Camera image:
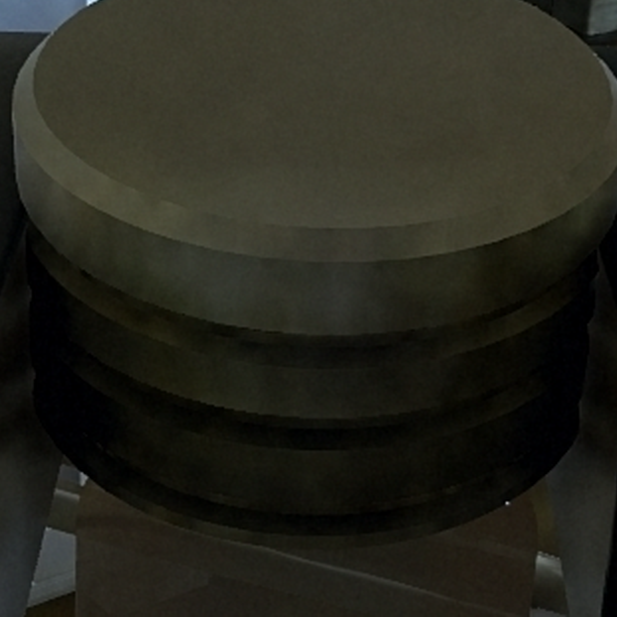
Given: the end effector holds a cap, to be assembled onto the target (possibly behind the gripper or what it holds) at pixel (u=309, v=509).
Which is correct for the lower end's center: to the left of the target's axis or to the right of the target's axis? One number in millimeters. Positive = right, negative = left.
-0.4

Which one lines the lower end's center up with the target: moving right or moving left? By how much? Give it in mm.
0.4 mm right

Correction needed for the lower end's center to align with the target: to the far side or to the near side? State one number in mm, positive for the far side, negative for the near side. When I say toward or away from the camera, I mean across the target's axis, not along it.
-3.8

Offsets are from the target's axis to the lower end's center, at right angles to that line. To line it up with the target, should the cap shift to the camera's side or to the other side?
the camera's side

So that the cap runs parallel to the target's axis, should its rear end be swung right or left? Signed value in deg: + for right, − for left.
1

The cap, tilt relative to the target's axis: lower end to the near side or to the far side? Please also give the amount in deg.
6° to the far side

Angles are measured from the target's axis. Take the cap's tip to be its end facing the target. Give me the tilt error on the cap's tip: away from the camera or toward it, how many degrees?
Away from the camera, 6°
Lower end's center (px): x=313, y=341
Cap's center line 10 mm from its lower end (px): x=319, y=186
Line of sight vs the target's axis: 53°
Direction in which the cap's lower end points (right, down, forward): [-0.05, 0.91, 0.41]
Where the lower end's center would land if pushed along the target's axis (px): x=304, y=466
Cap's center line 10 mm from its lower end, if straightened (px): x=324, y=176
